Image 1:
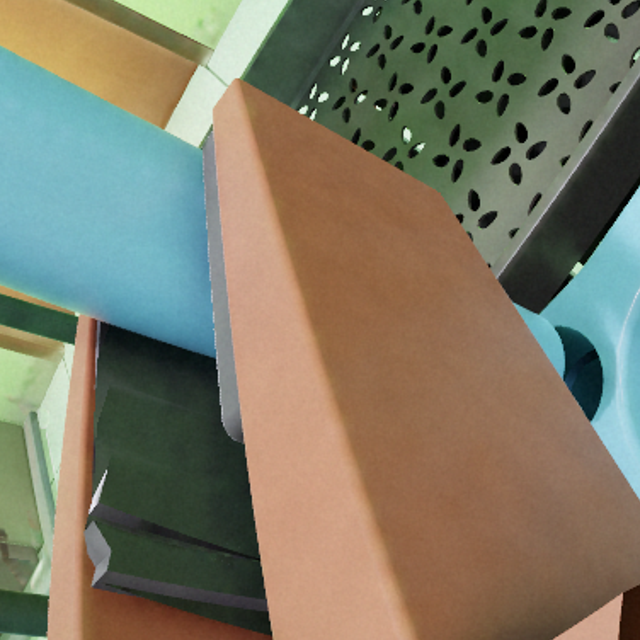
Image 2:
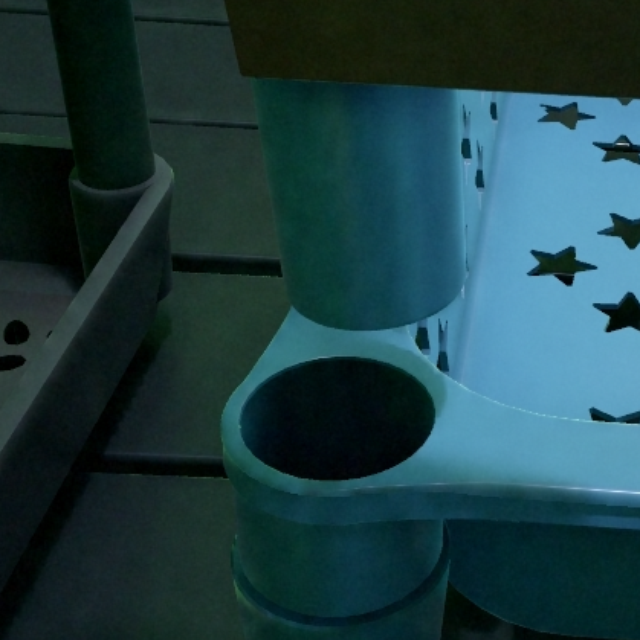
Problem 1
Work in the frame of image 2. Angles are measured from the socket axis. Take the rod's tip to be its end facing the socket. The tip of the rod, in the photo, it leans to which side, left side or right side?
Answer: right

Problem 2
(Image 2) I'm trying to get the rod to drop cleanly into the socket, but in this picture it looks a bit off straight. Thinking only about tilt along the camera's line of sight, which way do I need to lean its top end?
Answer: Toward the camera

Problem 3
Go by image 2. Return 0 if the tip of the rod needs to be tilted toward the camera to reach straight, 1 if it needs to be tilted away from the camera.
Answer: 1

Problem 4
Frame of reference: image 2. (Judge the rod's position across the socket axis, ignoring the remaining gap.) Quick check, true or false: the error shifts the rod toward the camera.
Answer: False

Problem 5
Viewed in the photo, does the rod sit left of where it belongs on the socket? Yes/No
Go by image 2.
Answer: No

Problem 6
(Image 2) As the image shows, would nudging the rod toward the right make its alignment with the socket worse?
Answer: Yes

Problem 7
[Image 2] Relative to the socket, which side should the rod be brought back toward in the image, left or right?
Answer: Left
